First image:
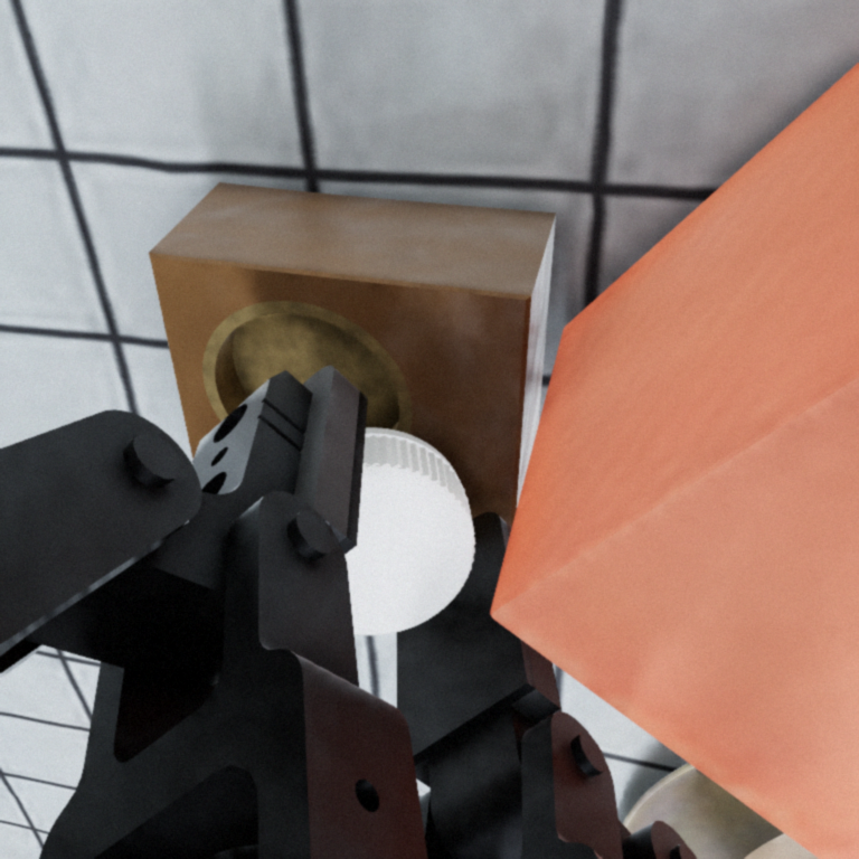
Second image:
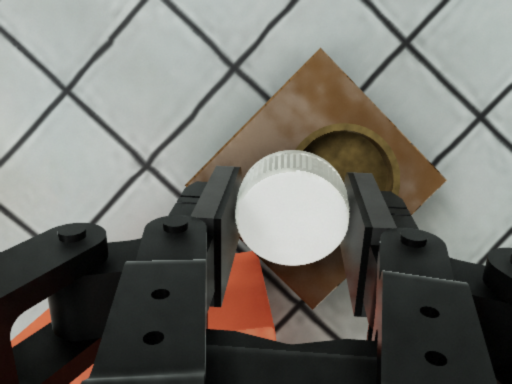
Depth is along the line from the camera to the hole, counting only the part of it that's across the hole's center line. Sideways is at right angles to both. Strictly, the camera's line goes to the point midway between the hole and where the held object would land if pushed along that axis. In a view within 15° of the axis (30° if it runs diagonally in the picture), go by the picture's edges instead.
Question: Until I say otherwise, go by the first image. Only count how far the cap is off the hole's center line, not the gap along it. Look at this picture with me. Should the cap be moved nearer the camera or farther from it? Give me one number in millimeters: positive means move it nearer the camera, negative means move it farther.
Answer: +3.0 mm
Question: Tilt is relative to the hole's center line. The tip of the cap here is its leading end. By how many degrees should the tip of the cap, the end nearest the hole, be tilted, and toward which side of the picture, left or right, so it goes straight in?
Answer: 12.6° to the right
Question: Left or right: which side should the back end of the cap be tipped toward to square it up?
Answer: Left
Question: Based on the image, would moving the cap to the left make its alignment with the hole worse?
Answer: No
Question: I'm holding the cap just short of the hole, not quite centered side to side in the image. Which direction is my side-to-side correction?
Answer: Leftward.
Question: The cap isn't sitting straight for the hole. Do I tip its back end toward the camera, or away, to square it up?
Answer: Away
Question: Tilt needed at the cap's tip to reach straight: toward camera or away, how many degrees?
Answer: Toward, 17.9°
